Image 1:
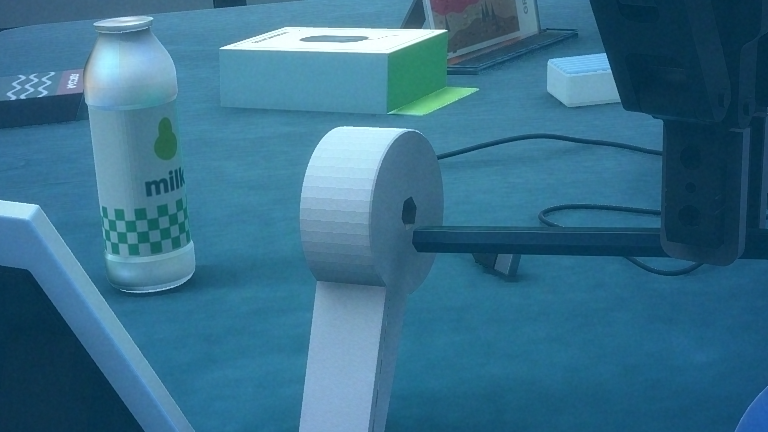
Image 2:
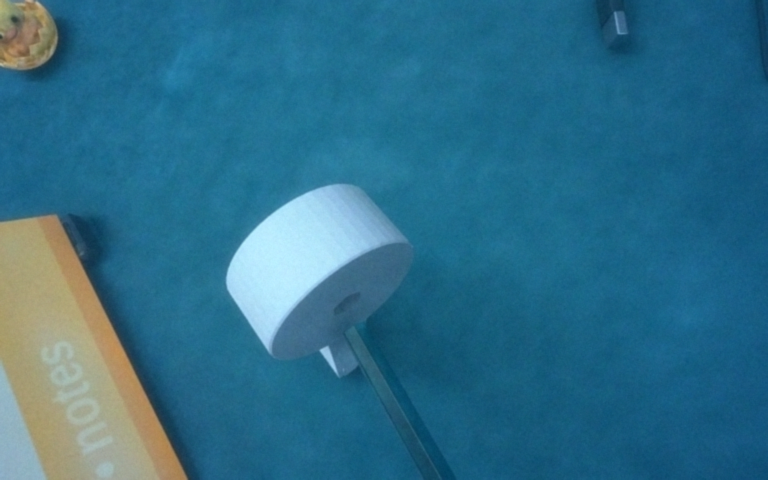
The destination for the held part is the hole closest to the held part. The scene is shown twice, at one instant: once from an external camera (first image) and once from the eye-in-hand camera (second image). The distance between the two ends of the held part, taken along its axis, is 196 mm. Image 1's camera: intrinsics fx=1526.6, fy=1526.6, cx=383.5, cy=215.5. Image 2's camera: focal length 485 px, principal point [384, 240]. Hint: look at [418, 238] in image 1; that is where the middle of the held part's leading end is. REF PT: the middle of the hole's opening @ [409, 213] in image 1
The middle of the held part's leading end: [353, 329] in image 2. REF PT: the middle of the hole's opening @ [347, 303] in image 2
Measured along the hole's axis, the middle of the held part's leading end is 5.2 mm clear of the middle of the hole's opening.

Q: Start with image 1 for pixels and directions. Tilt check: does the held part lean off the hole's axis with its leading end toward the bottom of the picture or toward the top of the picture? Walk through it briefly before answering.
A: Leading end at [418, 238]
50 mm back along its center line: [563, 241]
If it were straight, that would be at [572, 250]
The difference has a component of 8.7 px toward the top of the picture
At about 3.43 px/mm, that's 8.7 / 3.43 = 2.5 mm
Its back end leans asin(2.5 / 50) = 3° that way, so its leading end points toward the bottom of the picture
=> down
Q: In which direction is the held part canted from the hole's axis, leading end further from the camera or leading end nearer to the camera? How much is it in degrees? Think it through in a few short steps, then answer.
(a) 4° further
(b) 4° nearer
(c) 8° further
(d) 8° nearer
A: If it were straight, the held part would be seen about 65° from end-on
It's seen about 57° from end-on
Its back end leans 65 - 57 = 8° nearer to the camera, so its leading end points further from the camera
=> c
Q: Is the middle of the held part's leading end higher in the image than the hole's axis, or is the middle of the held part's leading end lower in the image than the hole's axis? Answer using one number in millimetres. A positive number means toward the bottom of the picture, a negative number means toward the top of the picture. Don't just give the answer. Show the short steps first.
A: Leading end at [418, 238], hole at [409, 213]
Gap along the axis ≈ 5.2 mm
Pushed straight in, it lands at [403, 237]
Its miss has a component of 25.1 px toward the bottom of the picture
Scale that way ≈ 3.22 px/mm
Offset = 25.1 / 3.22 = 7.8 mm
=> +7.8
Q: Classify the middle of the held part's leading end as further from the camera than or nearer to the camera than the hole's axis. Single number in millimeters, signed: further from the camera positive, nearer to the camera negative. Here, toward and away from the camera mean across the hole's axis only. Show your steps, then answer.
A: Image 1: leading end at [418, 238], hole at [409, 213]
Image 2: leading end at [353, 329], hole at [347, 303]
Let g be the gap along the axis, d the offset away from image 1's camera, and s the offset downward in image 1
s ≈ 7.8 mm
In image 1 it looks 3.5 mm out along the axis: 0.9 g + 0.44 d = 3.5
In image 2 it looks -3.2 mm across the axis (right is positive): 1.0 d - 0.06 s = -3.2
Solving: g = 5.2 mm, d = -2.7 mm
=> -2.7
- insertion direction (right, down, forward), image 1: [-0.89, -0.06, 0.45]
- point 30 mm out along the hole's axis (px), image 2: [410, 385]
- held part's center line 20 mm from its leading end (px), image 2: [386, 386]
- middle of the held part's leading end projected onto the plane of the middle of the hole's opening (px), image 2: [343, 316]
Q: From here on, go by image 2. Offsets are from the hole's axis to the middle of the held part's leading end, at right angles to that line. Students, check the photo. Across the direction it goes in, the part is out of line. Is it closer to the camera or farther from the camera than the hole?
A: Farther
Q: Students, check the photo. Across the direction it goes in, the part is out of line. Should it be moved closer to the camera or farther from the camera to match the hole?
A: Closer
